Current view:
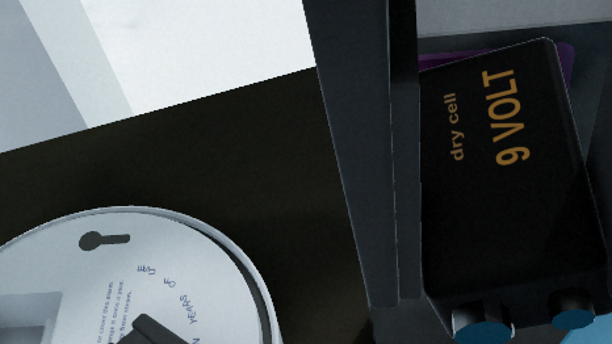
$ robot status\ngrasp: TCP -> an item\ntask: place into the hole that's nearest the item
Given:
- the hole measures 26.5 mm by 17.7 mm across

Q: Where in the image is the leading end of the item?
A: (486, 83)
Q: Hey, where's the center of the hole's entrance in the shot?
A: (483, 91)
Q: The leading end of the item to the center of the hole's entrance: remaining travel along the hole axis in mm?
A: 0.6 mm
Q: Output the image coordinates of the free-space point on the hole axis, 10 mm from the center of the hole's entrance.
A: (490, 133)
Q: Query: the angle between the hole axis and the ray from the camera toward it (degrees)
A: 46.3
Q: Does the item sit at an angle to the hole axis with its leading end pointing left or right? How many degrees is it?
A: 0.1 deg right
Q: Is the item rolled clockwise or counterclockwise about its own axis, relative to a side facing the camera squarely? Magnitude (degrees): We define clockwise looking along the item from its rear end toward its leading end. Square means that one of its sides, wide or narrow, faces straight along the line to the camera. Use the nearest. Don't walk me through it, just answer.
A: 6.2 deg counterclockwise
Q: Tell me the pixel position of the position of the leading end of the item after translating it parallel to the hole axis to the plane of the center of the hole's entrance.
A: (485, 81)
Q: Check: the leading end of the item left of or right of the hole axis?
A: right
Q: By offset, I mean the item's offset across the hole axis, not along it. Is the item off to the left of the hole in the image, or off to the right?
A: It's off to the right.
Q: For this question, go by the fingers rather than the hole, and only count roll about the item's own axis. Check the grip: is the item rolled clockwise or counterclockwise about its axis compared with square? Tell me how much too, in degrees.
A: 16.1 deg counterclockwise
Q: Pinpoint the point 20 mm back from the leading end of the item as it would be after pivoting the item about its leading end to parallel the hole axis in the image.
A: (501, 172)
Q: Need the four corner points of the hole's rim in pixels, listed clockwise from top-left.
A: (406, 61), (564, 47), (554, 118), (410, 130)
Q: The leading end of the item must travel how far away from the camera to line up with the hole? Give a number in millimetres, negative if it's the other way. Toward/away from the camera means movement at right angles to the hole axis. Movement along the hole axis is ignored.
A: 2.3
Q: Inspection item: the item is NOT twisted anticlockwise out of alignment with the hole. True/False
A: False
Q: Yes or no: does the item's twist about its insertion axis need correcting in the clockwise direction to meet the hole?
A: Yes
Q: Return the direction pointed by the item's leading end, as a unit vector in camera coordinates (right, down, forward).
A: [0.00, -0.79, 0.62]
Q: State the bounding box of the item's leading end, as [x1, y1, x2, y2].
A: [402, 30, 566, 130]
